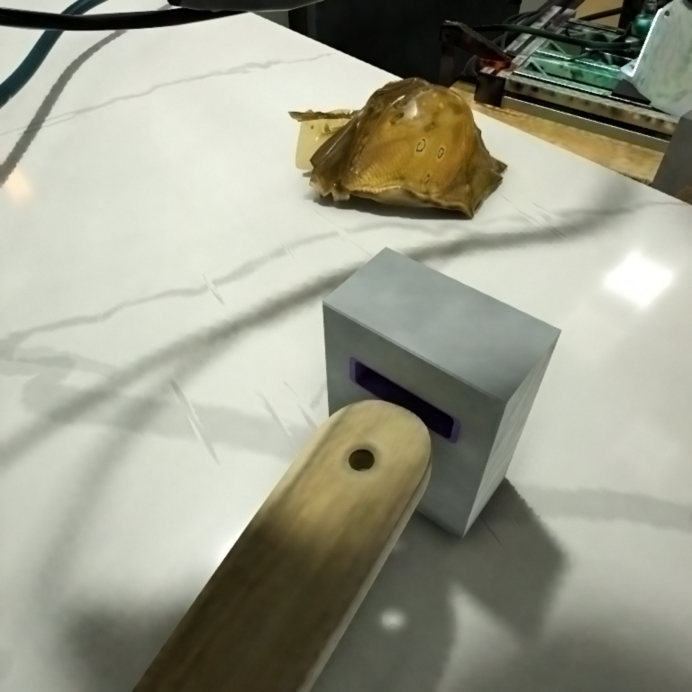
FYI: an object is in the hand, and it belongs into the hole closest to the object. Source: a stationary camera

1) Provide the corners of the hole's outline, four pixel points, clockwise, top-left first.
(355,359), (454,418), (449,440), (355,382)
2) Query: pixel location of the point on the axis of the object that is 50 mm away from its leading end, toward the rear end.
(287,590)
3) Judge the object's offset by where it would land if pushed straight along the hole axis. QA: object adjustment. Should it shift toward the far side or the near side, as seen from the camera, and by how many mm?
Near side, 1.7 mm
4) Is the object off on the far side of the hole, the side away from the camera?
Yes
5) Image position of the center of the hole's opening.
(401,399)
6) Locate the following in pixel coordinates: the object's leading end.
(399,413)
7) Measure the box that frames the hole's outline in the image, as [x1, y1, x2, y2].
[355, 359, 454, 440]
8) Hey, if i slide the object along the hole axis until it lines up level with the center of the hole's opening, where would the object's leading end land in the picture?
(404,407)
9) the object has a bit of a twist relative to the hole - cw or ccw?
ccw
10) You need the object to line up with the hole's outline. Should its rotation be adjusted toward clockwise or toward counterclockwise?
It should be adjusted toward clockwise.
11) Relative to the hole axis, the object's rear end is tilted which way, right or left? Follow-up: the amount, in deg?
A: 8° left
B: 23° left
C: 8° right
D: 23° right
C
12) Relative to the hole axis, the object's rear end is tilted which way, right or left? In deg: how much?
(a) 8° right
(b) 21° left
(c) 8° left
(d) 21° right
a
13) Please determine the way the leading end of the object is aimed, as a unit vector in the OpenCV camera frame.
[0.51, -0.65, 0.57]
